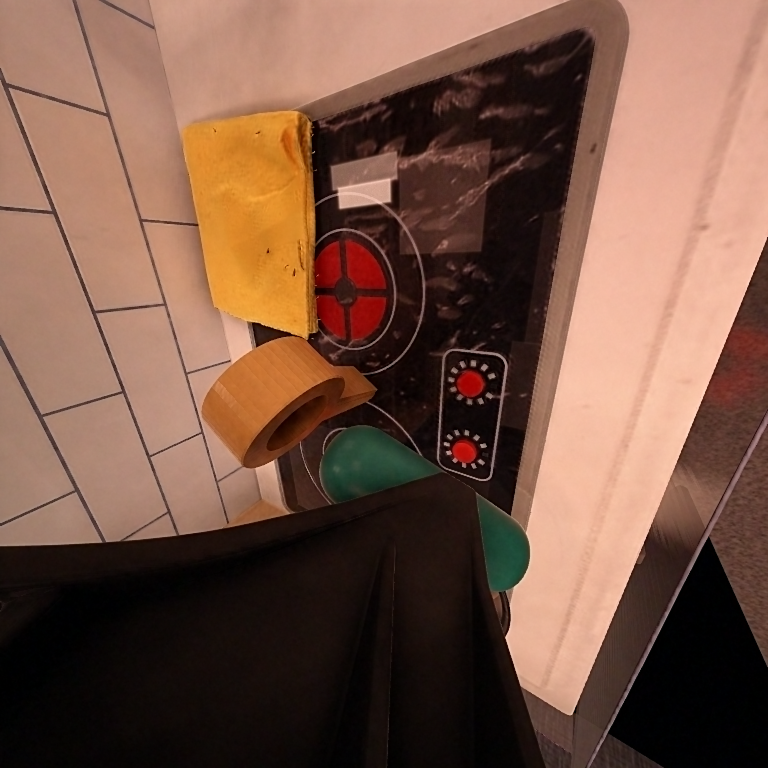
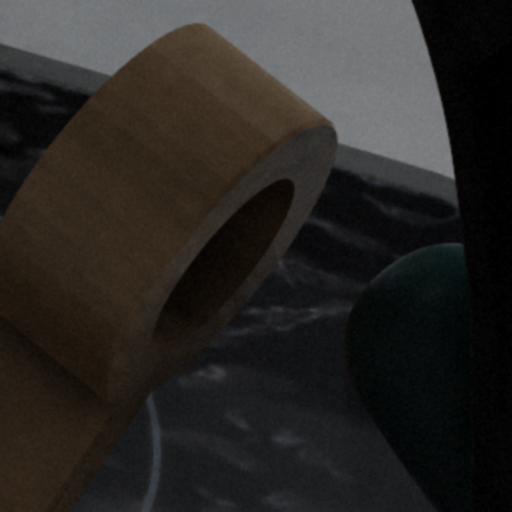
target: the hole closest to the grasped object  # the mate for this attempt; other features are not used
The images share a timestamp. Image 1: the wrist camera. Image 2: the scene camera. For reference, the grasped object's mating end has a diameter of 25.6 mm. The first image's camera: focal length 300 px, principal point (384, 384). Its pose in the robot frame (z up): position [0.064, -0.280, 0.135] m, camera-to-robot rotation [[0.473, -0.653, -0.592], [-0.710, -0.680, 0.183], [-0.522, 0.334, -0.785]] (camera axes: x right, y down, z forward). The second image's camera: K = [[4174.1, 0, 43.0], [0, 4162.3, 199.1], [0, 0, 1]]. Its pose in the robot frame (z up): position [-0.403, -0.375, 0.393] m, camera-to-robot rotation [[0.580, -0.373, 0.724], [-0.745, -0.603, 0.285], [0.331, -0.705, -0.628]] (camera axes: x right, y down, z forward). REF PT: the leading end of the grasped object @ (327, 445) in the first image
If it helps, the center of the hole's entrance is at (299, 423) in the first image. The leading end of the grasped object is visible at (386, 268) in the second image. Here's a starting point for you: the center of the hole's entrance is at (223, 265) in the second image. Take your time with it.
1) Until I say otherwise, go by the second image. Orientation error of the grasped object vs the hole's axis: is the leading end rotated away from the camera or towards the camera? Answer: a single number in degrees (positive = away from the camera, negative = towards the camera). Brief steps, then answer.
If it were straight, the grasped object would be seen about 78° from end-on
It's seen about 89° from end-on
Its tail end leans 89 - 78 = 11° away from the camera, so its leading end points towards the camera
Answer: -11
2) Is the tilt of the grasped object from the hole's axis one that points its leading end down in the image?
no
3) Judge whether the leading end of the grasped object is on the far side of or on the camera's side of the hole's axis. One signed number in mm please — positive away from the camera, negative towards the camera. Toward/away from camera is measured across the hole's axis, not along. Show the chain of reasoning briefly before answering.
The second image: leading end at (386, 268), hole at (223, 265)
The first image: leading end at (327, 445), hole at (299, 423)
Let g be the gap along the axis, d the offset away from the second image's camera, and s the offset downward in the second image
s ≈ -12.2 mm
In the second image it looks 15.8 mm out along the axis: 0.97 g + 0.24 d = 15.8
In the first image it looks 1.5 mm across the axis (right is positive): 0.97 d + 0.25 s = 1.5
Solving: g = 15.1 mm, d = 4.7 mm
Answer: +4.7
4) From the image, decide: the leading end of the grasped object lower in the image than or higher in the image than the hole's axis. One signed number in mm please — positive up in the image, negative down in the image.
+12.2
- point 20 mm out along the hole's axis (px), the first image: (338, 464)
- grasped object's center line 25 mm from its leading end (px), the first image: (396, 489)
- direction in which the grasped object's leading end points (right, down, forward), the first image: [-0.84, -0.55, -0.06]
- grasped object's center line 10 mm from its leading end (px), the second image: (436, 332)
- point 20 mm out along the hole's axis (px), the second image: (347, 365)
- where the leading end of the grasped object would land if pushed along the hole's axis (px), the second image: (292, 194)
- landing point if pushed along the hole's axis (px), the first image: (295, 411)
